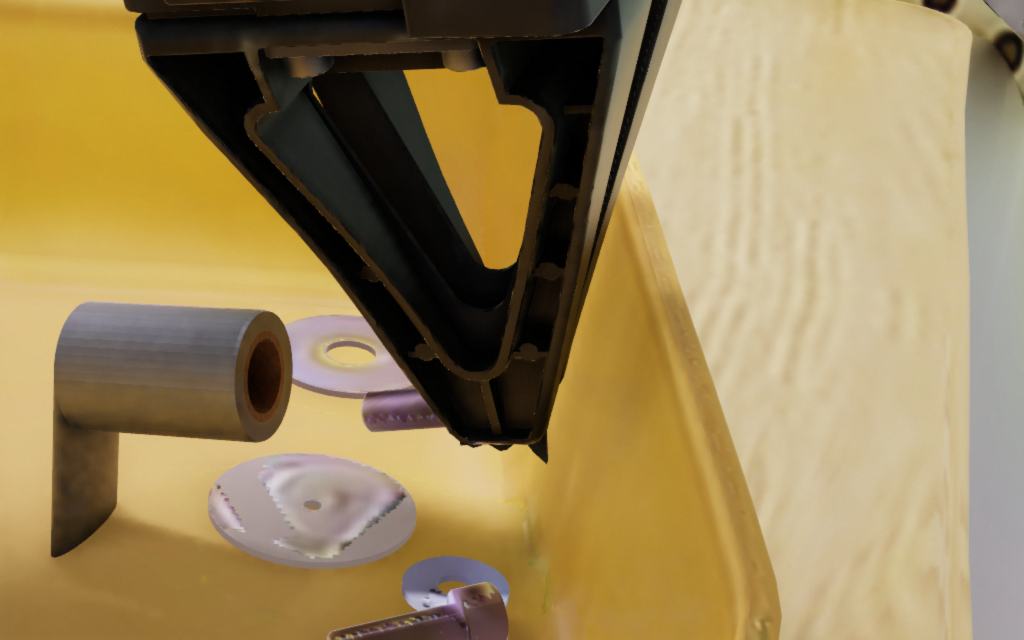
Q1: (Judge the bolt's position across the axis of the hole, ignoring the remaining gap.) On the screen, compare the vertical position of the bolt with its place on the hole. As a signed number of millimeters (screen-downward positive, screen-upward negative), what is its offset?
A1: +4 mm
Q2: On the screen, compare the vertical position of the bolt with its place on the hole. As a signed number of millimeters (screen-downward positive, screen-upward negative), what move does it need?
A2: -4 mm
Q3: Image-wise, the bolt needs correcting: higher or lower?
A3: Higher
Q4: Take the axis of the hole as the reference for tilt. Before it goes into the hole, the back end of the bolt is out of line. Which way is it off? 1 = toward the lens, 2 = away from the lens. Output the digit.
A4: 1
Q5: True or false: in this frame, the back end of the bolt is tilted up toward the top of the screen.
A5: True
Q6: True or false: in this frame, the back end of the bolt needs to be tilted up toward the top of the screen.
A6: False
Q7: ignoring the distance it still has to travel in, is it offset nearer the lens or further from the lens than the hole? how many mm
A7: further from the lens, 11 mm
